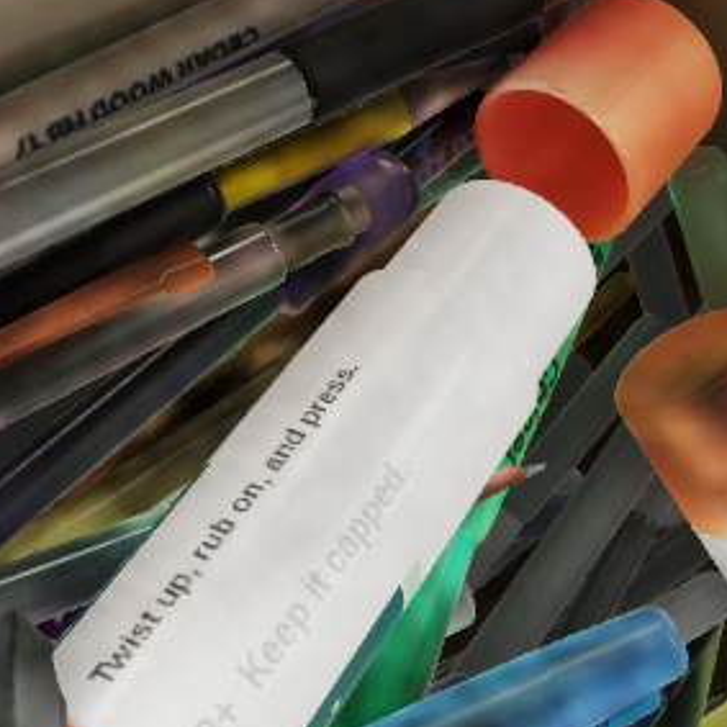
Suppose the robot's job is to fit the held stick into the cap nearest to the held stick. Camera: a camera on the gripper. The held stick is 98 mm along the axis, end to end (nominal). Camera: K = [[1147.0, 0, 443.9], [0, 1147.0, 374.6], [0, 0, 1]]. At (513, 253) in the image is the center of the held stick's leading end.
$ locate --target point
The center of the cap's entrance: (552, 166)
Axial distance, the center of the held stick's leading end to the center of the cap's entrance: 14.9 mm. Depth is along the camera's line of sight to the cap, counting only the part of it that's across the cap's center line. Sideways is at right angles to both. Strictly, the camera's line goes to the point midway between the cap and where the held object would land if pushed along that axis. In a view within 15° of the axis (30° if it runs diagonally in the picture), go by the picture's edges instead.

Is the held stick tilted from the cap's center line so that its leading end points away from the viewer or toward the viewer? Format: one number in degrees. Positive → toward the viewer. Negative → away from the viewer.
-5

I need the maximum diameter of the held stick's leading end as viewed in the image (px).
179 px

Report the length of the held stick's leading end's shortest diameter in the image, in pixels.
115 px

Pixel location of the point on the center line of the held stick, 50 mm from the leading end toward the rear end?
(299, 544)

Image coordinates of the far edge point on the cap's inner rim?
(516, 205)

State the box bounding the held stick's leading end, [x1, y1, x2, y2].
[436, 179, 595, 321]

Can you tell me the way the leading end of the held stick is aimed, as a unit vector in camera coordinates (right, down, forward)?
[0.49, -0.68, 0.54]

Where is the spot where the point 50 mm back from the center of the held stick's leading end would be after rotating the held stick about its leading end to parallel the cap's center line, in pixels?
(259, 528)

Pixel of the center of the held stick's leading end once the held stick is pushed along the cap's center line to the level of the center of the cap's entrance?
(574, 187)
